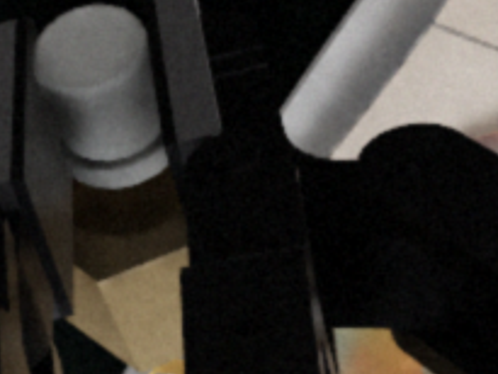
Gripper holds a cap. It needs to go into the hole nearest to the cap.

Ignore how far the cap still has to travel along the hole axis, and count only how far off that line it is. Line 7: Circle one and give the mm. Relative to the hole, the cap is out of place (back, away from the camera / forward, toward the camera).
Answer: Back, away from the camera, 3.3 mm
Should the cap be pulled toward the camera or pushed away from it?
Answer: pulled
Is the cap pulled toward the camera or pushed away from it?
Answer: pushed
